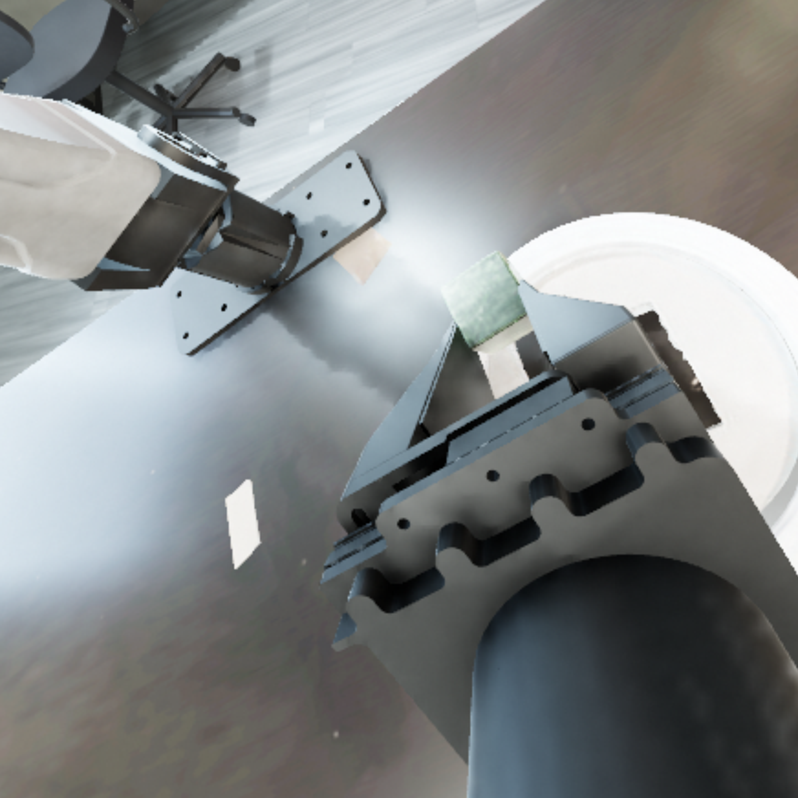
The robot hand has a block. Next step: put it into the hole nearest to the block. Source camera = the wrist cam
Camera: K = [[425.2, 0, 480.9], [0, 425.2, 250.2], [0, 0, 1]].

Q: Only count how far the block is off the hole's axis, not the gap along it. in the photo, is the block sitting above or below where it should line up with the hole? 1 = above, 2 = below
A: 1

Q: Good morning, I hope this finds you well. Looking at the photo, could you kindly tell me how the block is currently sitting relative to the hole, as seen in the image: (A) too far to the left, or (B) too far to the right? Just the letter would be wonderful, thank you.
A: A

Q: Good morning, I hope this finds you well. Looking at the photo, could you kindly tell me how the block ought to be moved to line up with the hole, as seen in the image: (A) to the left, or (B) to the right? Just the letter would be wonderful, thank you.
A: B

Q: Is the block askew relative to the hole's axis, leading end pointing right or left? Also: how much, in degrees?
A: left, 2°

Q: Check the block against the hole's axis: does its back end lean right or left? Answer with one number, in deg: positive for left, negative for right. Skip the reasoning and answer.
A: -2

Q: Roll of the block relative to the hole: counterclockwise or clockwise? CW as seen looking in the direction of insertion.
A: counterclockwise

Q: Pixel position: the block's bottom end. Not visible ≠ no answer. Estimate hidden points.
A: [504, 310]

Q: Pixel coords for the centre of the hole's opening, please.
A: [547, 337]

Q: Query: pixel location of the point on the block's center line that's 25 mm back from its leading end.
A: [487, 300]

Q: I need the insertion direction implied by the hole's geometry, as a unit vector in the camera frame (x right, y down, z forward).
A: [0.35, 0.32, 0.88]

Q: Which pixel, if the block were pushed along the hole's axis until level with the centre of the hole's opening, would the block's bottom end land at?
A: [527, 325]

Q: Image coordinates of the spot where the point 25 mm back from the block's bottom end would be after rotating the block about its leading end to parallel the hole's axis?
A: [485, 298]
